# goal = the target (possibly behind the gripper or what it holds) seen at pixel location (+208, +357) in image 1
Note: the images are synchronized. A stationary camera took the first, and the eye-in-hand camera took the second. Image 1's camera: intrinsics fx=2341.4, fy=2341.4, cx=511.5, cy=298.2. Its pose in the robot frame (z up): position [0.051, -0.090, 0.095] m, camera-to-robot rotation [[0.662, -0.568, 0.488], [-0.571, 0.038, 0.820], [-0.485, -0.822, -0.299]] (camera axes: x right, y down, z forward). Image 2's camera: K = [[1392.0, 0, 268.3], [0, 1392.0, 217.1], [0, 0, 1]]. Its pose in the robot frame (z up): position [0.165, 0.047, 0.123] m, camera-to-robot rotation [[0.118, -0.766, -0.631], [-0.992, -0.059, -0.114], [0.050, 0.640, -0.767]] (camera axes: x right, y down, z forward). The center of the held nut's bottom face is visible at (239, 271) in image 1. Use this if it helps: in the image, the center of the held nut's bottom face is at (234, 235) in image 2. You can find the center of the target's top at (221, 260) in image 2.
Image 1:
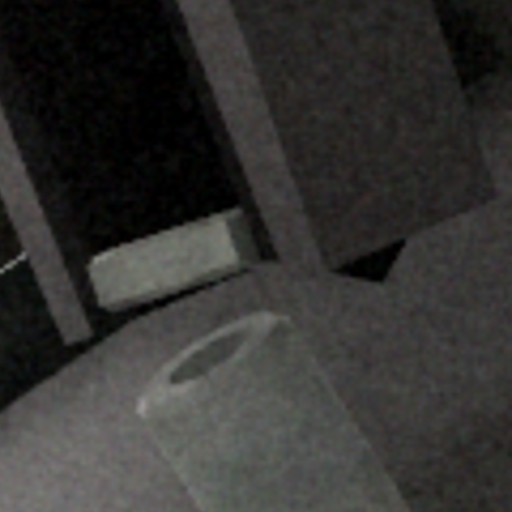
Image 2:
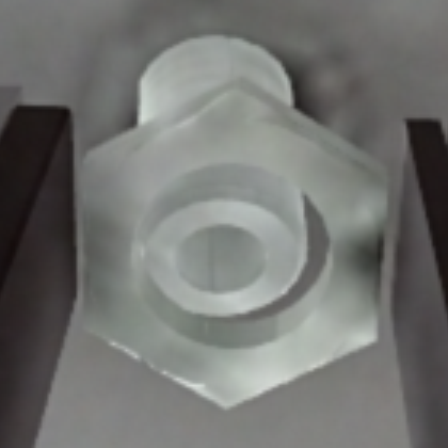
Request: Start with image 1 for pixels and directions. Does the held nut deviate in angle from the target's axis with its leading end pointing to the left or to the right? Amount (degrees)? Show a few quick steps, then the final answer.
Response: Leading end at (239, 271)
10 mm back along its center line: (189, 119)
If it were straight, that would be at (154, 137)
The difference has a component of 39.7 px to the right
At about 16.23 px/mm, that's 39.7 / 16.23 = 2.4 mm
Its tail end leans asin(2.4 / 10) = 14° that way, so its leading end points to the left
Final answer: 14° left
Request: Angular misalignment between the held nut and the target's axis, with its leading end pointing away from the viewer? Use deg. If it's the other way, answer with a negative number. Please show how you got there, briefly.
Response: If it were straight, the held nut would be seen about 77° from end-on
It's seen about 90° from end-on
Its tail end leans 90 - 77 = 13° away from the viewer, so its leading end points toward the viewer
Final answer: -13
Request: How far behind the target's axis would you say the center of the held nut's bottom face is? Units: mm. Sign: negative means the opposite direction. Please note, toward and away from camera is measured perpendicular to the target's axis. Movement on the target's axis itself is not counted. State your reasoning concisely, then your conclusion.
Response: Image 1: leading end at (239, 271), target at (208, 357)
Image 2: leading end at (234, 235), target at (221, 260)
Let g be the gap along the axis, d the offset away from image 1's camera, and s the offset to the right in image 1
s ≈ 4.4 mm
In image 1 it looks 3.5 mm out along the axis: 0.97 g + 0.25 d = 3.5
In image 2 it looks 0.8 mm across the axis (right is positive): -0.85 d + 0.52 s = 0.8
Solving: g = 3.2 mm, d = 1.8 mm
Final answer: 1.8
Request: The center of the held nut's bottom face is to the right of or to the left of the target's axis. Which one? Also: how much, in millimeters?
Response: 4.4 mm right
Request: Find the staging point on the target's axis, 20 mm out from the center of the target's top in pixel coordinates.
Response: (32, 83)
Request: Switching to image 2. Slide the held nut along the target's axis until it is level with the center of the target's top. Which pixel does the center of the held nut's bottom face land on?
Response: (232, 201)
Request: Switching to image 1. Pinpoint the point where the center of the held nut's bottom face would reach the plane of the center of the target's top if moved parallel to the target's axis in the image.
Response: (265, 313)
